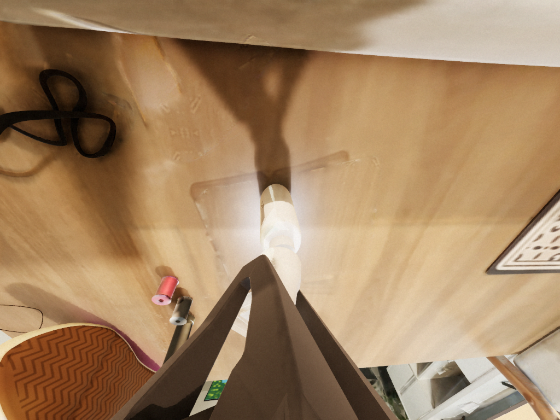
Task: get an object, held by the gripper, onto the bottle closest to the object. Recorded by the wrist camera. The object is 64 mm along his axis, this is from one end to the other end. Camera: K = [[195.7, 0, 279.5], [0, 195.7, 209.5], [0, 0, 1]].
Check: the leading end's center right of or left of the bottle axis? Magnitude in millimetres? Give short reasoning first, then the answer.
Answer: Leading end at (279, 263), bottle at (282, 254)
Gap along the axis ≈ 8.7 mm
Pushed straight on, it lands at (278, 252)
Its miss has a component of 3.9 px left
Scale that way ≈ 1.69 px/mm
Offset = 3.9 / 1.69 = 2.3 mm
Answer: 2.3 mm left

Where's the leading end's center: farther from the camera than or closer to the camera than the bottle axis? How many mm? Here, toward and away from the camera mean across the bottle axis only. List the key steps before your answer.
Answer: Leading end at (279, 263), bottle at (282, 254)
Gap along the axis ≈ 8.7 mm
Pushed straight on, it lands at (278, 252)
Its miss has a component of 2.6 px closer to the camera
Scale that way ≈ 1.21 px/mm
Offset = 2.6 / 1.21 = 2.1 mm
Answer: 2.1 mm closer

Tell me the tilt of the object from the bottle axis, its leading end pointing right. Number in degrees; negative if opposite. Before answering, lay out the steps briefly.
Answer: Leading end at (279, 263)
10 mm back along its center line: (277, 277)
If it were straight, that would be at (281, 278)
The difference has a component of 3.4 px left
At about 1.97 px/mm, that's 3.4 / 1.97 = 1.7 mm
Its back end leans asin(1.7 / 10) = 10° that way, so its leading end points right
Answer: 10

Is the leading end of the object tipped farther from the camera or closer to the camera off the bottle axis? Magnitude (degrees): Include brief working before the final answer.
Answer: Leading end at (279, 263)
10 mm back along its center line: (277, 277)
If it were straight, that would be at (281, 278)
The difference has a component of 1.0 px closer to the camera
At about 1.28 px/mm, that's 1.0 / 1.28 = 0.8 mm
Its back end leans asin(0.8 / 10) = 5° that way, so its leading end points farther from the camera
Answer: 5° farther
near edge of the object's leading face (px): (277, 246)
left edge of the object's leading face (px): (258, 263)
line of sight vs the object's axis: 45°
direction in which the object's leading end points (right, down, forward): [0.10, -0.48, 0.87]
